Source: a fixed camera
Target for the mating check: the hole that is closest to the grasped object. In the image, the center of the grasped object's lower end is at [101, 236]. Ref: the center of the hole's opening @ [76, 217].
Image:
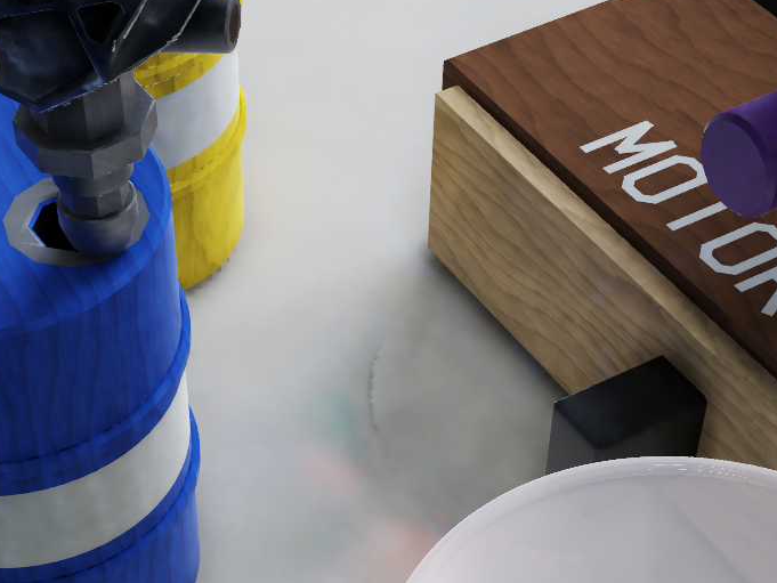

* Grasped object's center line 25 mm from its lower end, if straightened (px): [85, 102]
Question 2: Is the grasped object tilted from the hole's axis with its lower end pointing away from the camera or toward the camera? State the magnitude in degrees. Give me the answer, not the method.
0°
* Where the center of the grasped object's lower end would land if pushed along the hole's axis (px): [102, 241]
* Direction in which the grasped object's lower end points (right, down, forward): [0.05, 0.69, 0.73]
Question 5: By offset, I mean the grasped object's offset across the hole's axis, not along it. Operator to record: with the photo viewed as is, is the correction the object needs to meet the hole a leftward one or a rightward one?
Leftward
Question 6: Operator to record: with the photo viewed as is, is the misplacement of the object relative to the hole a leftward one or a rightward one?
Rightward
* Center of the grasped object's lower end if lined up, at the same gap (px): [75, 213]
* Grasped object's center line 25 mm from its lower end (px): [82, 102]
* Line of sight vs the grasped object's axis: 50°
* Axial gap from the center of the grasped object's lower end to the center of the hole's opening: 1.0 mm
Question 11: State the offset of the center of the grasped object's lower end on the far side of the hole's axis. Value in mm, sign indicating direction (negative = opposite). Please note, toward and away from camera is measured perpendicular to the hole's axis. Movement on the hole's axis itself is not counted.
-6.2
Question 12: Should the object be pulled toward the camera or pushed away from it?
pushed
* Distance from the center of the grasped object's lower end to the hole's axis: 7.1 mm
